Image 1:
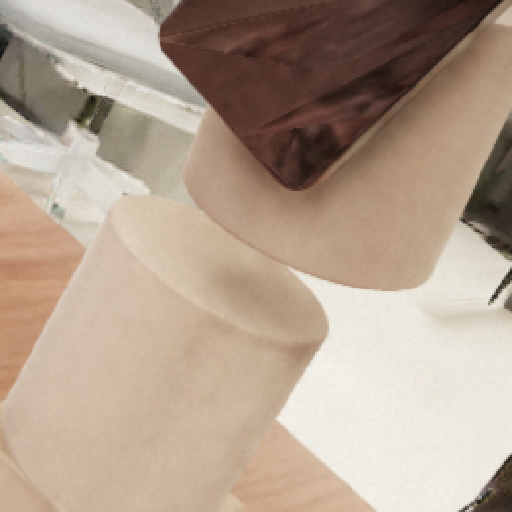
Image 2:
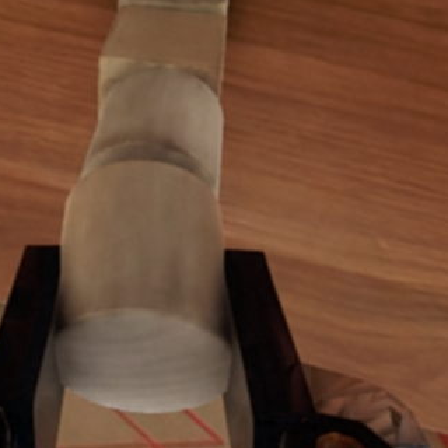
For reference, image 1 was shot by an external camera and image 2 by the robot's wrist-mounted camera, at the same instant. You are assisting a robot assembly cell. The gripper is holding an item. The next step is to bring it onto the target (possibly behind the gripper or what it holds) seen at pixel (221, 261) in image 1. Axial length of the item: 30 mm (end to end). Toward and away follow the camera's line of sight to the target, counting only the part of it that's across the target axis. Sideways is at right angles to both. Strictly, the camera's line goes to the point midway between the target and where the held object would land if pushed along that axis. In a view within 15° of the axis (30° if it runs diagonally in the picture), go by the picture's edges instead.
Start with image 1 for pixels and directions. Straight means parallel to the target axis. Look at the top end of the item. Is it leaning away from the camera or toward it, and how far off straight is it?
Toward the camera, 7 degrees
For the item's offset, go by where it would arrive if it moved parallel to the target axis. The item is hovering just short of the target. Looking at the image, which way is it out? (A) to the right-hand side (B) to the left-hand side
A
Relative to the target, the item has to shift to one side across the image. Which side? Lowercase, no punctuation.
left
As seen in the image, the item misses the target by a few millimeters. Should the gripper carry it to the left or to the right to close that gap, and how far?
To the left, 5.4 mm
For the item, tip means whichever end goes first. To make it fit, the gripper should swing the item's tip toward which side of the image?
Left
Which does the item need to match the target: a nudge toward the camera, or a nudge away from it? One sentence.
It needs a nudge away from the camera.
